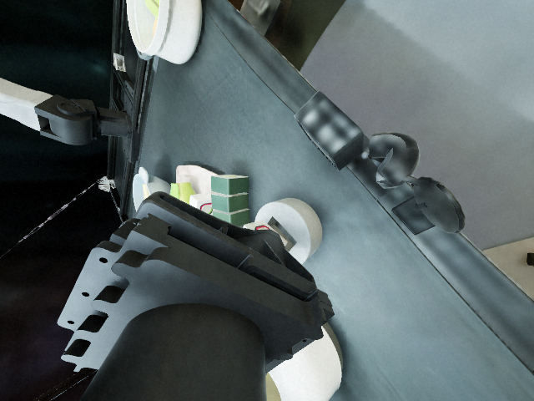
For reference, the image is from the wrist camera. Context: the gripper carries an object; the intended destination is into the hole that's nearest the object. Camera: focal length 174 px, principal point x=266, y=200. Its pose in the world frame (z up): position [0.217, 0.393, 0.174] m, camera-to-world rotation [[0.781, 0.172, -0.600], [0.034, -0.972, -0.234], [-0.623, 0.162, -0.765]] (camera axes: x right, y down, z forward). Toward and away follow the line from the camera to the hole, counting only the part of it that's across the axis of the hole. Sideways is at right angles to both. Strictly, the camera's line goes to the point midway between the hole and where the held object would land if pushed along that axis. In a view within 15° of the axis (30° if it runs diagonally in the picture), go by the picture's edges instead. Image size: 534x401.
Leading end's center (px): x=269, y=238
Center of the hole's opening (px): x=279, y=235
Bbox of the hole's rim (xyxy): [263, 215, 297, 255]
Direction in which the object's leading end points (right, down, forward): [0.43, -0.02, 0.90]
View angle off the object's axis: 27.9 degrees
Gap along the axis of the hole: 6.6 mm
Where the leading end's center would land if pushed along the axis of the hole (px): x=273, y=236
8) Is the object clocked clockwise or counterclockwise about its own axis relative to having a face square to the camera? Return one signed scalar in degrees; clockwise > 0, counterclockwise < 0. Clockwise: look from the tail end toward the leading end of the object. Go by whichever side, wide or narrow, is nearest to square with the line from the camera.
-24.9
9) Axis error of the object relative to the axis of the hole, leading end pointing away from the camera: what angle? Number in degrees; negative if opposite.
15.8
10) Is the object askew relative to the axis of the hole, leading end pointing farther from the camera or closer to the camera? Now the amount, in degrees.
Farther, 15.8 degrees
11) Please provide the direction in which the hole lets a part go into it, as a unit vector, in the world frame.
[0.00, 0.00, -1.00]
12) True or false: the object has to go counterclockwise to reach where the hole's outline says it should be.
False.
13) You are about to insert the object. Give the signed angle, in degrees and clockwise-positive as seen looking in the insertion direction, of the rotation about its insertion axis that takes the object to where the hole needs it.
+4.9°
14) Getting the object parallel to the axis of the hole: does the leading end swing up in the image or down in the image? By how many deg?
Up, 0.2 degrees
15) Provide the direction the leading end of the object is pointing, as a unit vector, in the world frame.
[-0.21, -0.18, -0.96]
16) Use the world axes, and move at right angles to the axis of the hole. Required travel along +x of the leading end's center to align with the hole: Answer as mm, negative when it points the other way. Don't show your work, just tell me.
7.5
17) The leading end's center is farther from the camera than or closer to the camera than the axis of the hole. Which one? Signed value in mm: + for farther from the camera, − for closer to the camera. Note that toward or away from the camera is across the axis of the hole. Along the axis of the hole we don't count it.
7.7
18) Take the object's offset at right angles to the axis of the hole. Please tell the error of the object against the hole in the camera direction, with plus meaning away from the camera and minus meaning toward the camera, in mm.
+7.7 mm
